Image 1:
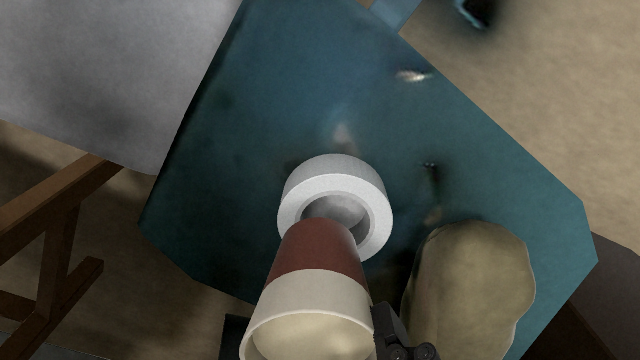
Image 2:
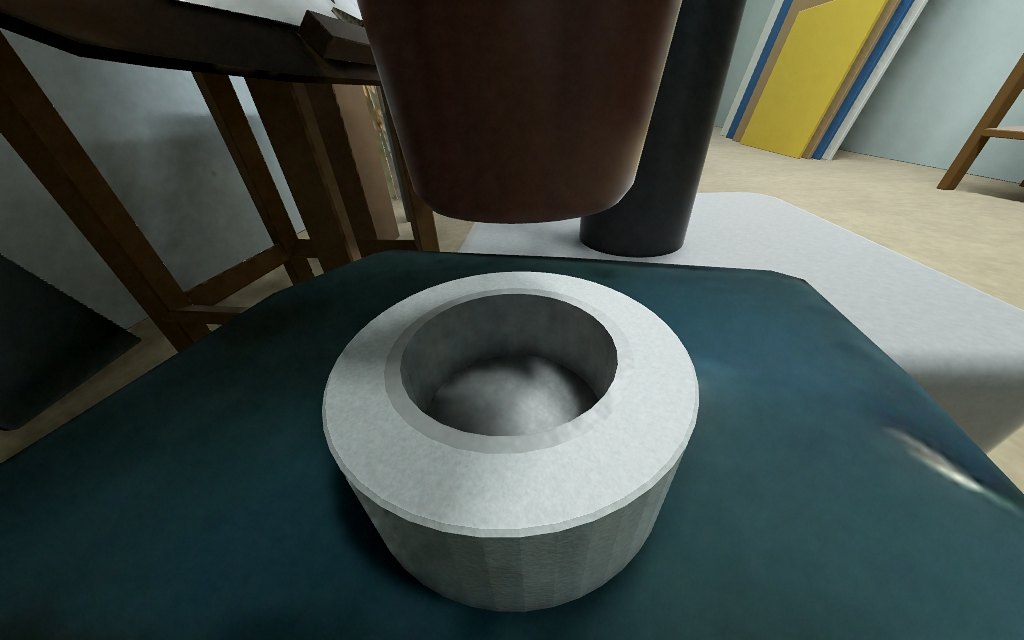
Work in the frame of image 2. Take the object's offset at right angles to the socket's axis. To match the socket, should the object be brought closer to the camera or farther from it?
Closer
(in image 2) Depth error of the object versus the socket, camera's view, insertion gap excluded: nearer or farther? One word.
farther
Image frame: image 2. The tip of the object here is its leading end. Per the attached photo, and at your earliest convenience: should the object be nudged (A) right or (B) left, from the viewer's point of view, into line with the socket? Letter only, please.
B
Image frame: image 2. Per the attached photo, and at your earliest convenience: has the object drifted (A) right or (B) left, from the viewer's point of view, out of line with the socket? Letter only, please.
A
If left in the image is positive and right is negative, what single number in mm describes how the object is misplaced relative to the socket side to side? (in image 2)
-5.0 mm
